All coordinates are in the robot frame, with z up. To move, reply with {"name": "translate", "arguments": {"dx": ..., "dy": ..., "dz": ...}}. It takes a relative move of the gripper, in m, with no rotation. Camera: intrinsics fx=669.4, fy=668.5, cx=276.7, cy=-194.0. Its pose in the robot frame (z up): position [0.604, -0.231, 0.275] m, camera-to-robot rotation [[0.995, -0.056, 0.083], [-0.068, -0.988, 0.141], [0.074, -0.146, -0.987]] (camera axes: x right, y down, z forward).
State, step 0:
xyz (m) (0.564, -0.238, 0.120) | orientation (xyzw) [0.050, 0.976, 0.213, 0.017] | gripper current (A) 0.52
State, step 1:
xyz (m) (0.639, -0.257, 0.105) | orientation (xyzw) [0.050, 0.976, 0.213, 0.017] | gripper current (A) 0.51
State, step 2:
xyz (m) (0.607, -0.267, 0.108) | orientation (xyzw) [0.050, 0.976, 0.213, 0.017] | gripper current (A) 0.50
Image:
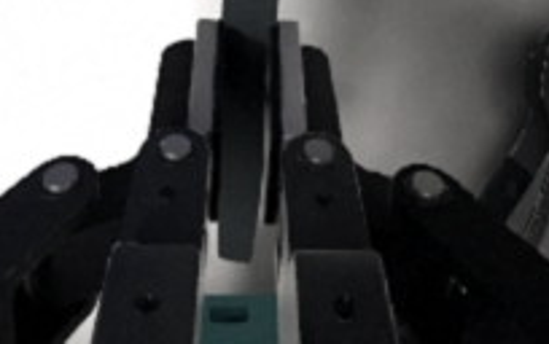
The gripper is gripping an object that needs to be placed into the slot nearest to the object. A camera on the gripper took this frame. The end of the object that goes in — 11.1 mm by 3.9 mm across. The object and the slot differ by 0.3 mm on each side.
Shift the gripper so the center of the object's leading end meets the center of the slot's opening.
{"name": "translate", "arguments": {"dx": -0.003, "dy": -0.024, "dz": -0.017}}
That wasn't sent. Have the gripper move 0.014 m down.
{"name": "translate", "arguments": {"dx": 0.000, "dy": 0.000, "dz": -0.014}}
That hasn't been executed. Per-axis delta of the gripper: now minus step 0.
(0.043, -0.029, -0.012)
